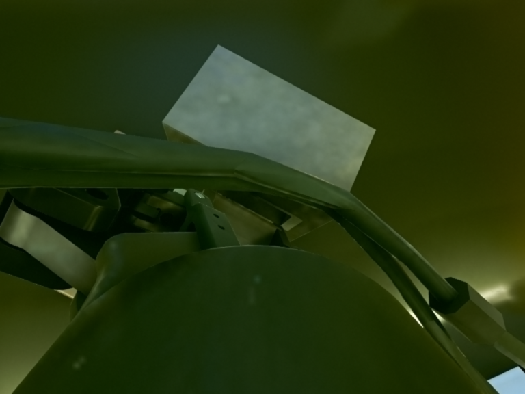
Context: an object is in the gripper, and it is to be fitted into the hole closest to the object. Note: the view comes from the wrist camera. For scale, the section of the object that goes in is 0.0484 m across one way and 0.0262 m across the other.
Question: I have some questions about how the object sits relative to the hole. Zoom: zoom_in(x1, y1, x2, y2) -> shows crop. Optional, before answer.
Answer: zoom_in(170, 130, 320, 280)
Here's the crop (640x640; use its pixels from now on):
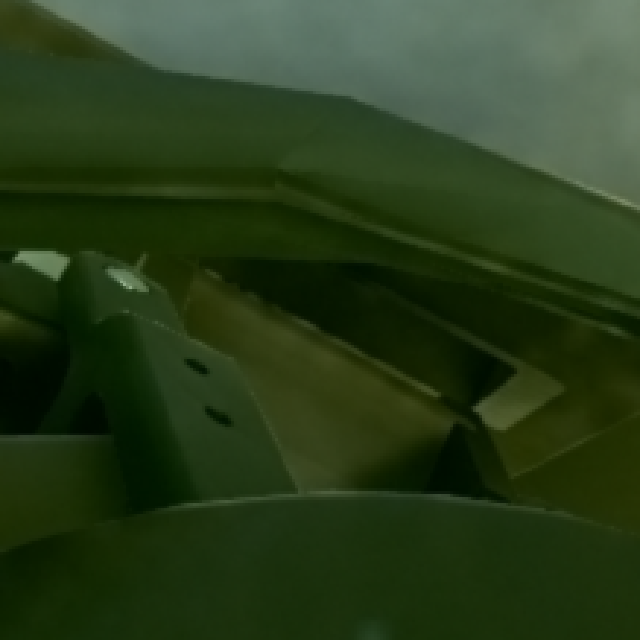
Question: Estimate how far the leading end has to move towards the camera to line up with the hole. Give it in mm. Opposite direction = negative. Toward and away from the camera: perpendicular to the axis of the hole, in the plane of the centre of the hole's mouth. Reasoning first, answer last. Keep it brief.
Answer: Leading end at [310, 355], hole at [336, 307]
Gap along the axis ≈ 10.3 mm
Pushed straight in, it lands at [343, 294]
Its miss has a component of 15.0 px towards the camera
Scale that way ≈ 1.92 px/mm
Offset = 15.0 / 1.92 = 7.8 mm
Answer: -7.8
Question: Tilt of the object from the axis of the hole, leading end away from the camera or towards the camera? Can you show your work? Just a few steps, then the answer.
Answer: If it were straight, the object would be seen about 76° from end-on
It's seen about 72° from end-on
Its rear end leans 76 - 72 = 4° towards the camera, so its leading end points away from the camera
Answer: Away
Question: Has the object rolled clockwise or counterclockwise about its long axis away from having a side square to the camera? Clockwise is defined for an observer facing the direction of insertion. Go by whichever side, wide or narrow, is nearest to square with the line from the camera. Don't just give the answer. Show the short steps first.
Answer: Across its leading end, its midline runs from [163, 269] to [449, 437]
Square to the camera, that would run from [160, 277] to [458, 432]
So it's rolled about 9° clockwise
Answer: Clockwise
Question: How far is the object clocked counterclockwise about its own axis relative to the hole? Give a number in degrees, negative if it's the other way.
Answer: -11
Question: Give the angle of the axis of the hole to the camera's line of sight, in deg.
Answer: 74°
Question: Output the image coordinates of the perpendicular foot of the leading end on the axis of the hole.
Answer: [304, 366]
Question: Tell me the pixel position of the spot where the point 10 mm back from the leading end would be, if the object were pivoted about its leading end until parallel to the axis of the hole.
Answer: [276, 417]
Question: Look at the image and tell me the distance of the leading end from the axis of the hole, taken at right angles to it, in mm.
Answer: 7.8 mm
